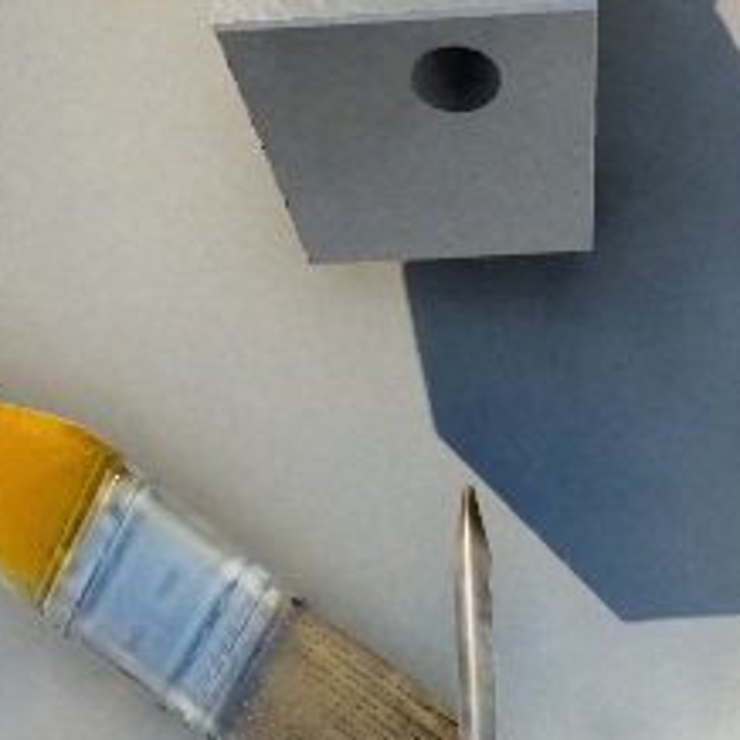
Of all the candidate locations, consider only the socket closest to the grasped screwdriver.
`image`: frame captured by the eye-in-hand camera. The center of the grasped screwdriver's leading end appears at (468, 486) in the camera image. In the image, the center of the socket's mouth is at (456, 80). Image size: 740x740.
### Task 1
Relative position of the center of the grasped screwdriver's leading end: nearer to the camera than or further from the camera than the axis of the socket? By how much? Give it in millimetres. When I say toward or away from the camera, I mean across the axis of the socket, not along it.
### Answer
Further, 5.6 mm
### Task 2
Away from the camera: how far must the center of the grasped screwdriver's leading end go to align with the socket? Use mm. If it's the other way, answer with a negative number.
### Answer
-5.6
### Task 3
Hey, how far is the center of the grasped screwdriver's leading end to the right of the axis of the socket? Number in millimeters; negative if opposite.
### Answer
-0.4
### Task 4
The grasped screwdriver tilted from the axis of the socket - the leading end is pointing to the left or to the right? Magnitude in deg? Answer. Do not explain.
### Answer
Right, 0.1°
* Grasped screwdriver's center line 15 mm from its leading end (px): (474, 628)
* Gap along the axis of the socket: 36.5 mm
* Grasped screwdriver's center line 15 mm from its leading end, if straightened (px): (474, 628)
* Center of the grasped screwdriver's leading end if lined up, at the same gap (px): (471, 466)
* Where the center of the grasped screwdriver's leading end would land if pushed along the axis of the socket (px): (453, 118)
